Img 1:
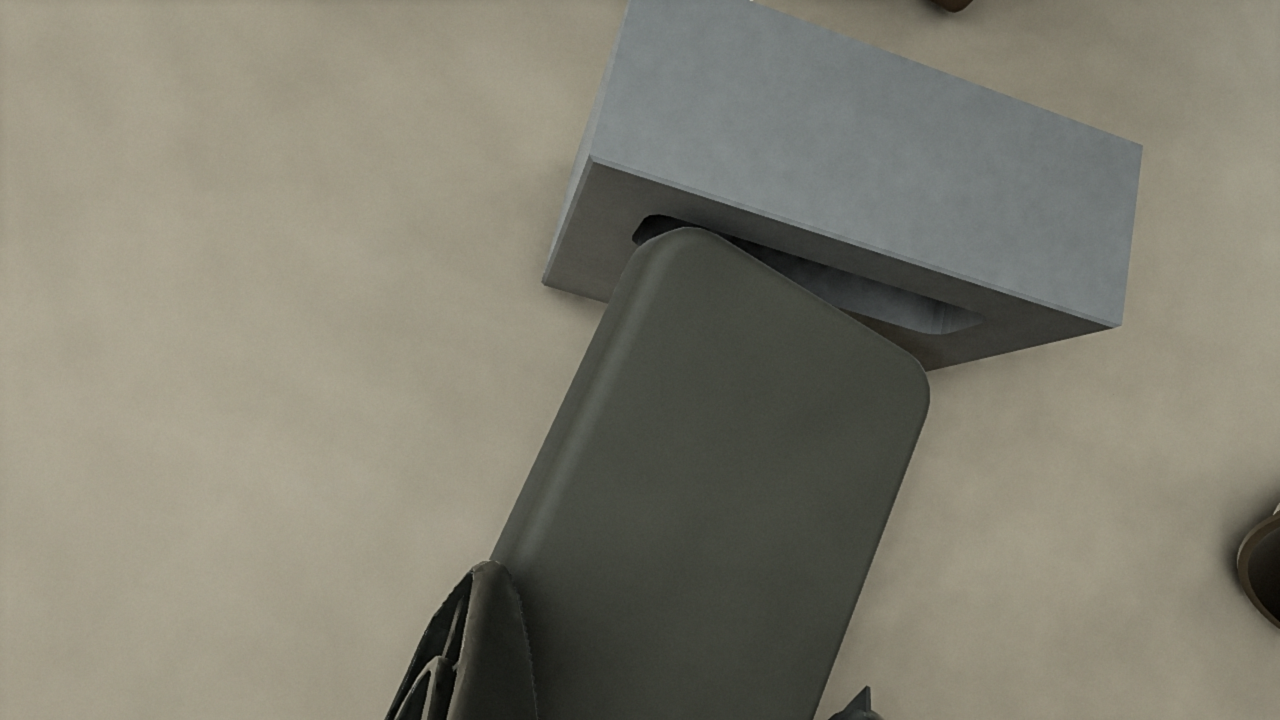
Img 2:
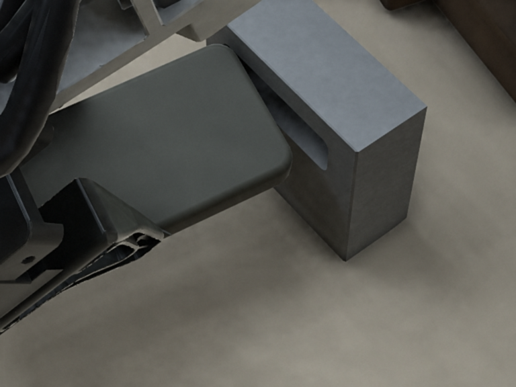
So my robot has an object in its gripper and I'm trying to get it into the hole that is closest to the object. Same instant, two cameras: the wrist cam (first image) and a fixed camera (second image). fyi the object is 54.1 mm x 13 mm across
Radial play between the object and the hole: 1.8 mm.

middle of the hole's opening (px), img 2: (273, 106)

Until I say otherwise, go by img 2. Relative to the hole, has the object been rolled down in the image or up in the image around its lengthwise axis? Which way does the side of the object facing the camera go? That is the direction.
down
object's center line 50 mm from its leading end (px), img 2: (130, 165)

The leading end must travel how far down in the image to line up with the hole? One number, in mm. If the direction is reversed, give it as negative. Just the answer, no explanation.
+2

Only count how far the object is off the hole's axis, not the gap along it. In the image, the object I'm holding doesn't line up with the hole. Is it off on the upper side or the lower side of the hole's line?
upper
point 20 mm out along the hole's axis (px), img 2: (227, 135)
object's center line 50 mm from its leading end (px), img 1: (674, 598)
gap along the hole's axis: 4 mm
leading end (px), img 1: (800, 297)
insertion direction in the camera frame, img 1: [0.23, -0.95, 0.19]
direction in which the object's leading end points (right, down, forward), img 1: [0.41, -0.90, 0.18]
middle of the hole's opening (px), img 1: (807, 279)
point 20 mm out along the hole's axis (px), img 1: (783, 399)

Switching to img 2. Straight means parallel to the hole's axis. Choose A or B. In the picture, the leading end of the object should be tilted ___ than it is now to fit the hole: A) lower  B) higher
B
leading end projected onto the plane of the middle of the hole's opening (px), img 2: (271, 100)

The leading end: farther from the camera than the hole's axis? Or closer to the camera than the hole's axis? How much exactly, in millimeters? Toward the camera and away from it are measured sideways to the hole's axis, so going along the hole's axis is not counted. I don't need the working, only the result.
closer, 1 mm

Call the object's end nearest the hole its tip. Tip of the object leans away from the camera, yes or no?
No
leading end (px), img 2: (262, 105)
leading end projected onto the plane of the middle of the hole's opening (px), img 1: (805, 274)
